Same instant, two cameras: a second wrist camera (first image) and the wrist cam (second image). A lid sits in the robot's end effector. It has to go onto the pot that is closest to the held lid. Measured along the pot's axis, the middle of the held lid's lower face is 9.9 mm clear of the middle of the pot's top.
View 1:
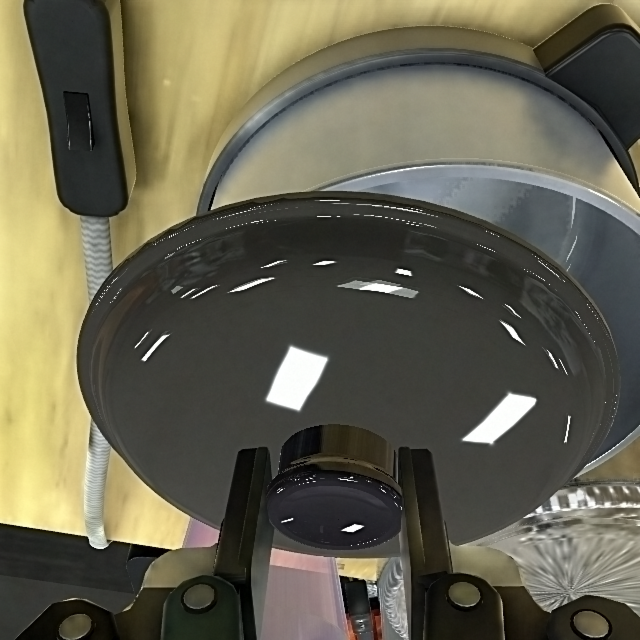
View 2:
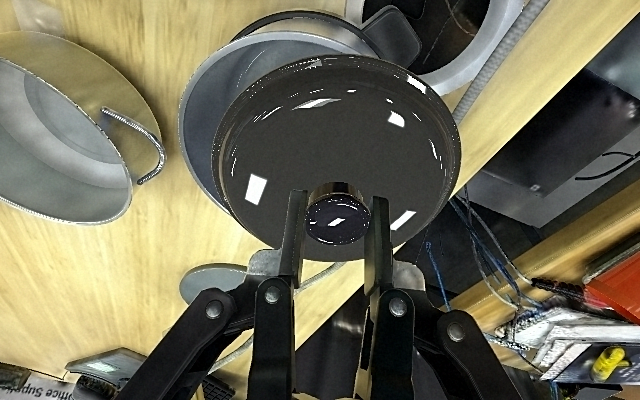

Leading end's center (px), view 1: [342, 408]
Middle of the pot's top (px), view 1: [428, 382]
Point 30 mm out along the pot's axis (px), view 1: [441, 488]
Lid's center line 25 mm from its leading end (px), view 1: [336, 502]
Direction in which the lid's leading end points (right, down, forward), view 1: [0.07, -0.71, 0.70]
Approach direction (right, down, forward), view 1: [0.01, -0.70, 0.71]
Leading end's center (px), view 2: [334, 184]
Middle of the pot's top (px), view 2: [296, 164]
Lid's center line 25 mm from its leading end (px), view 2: [336, 219]
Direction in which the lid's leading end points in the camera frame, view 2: [0.01, -0.66, 0.75]
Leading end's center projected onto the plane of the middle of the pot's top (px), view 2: [335, 173]
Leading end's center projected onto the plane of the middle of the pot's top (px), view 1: [341, 375]
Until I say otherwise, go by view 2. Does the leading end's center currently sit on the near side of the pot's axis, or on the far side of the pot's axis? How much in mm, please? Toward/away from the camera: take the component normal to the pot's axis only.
Far side, 1.6 mm
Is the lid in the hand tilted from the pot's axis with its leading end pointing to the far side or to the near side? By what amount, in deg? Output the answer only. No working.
0°
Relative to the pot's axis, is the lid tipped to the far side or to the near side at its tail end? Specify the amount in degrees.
0°
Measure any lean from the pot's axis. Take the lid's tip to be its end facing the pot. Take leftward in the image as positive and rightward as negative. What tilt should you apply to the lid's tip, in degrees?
-4°
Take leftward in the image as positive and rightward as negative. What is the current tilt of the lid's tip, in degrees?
4°
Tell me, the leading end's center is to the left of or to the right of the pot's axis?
Right
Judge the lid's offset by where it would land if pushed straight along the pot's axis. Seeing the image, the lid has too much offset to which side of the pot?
The right
